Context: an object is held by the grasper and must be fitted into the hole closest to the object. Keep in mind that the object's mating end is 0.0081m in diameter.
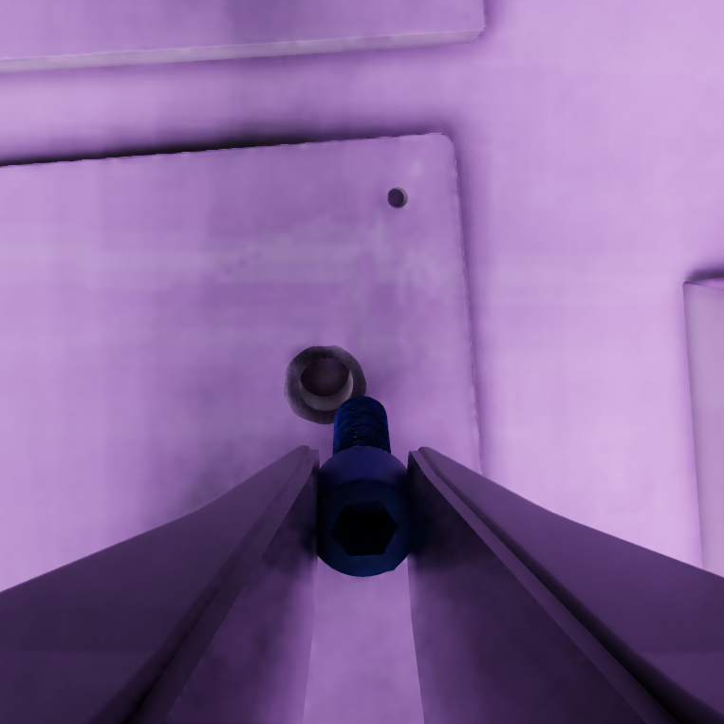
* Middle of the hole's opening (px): (326, 384)
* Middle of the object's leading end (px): (361, 419)
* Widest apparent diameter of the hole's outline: 55 px
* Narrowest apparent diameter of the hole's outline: 53 px
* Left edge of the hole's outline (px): (298, 385)
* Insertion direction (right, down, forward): [-0.11, -0.03, 0.99]
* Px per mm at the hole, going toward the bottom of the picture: 6.1
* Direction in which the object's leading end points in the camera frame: [-0.04, -0.19, 0.98]
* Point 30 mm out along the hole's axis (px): (335, 442)
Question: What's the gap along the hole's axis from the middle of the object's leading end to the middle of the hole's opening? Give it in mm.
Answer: Unclear when looking along the axis: roughly 4 to 17 mm. A look from the side would settle it.
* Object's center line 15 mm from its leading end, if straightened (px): (370, 451)
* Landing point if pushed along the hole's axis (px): (356, 406)
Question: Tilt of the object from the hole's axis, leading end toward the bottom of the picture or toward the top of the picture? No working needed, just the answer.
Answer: Up
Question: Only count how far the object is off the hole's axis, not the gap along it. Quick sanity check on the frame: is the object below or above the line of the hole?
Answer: Below
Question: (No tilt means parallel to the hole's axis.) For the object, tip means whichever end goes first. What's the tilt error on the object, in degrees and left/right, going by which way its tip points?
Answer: 4° right
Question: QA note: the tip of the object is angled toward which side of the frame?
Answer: Right
